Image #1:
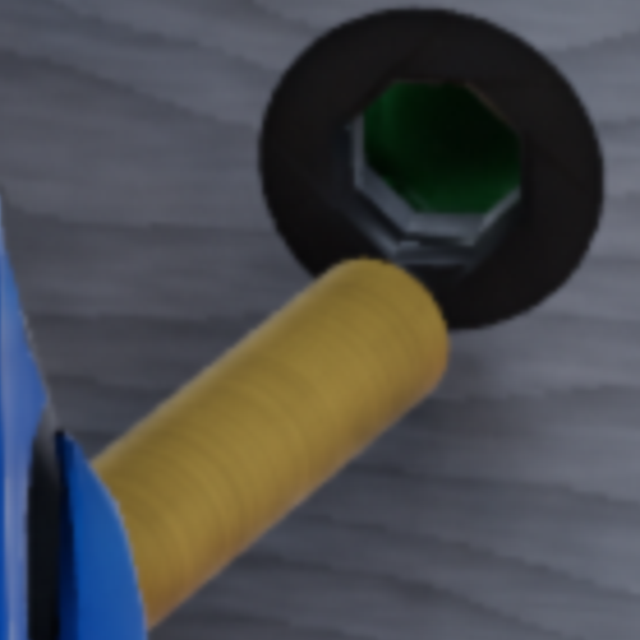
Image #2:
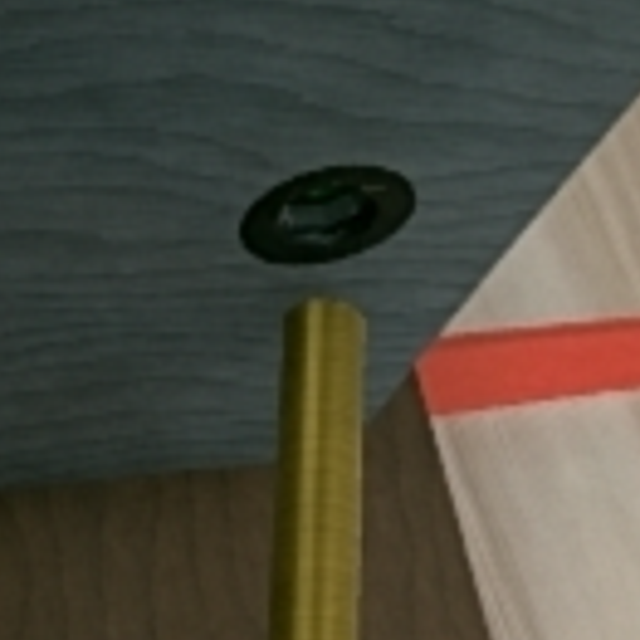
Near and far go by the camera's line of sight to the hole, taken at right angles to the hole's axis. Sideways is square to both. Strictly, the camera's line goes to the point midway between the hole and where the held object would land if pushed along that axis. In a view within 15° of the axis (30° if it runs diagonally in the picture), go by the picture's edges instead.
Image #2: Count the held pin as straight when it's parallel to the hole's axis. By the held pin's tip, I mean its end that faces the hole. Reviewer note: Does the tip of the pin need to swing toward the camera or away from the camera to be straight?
The tip needs to swing 8° toward the camera.
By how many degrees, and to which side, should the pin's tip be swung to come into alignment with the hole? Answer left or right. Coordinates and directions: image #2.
12 degrees, left
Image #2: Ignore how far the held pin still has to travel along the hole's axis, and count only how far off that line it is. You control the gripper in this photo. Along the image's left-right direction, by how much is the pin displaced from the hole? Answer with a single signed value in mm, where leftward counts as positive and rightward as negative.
+2.8 mm
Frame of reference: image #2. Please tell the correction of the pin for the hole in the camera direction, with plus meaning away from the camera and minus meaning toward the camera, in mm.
-3.8 mm
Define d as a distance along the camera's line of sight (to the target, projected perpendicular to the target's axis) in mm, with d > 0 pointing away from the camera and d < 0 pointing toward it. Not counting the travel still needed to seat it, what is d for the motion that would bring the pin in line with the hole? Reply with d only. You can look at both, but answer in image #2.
-3.8
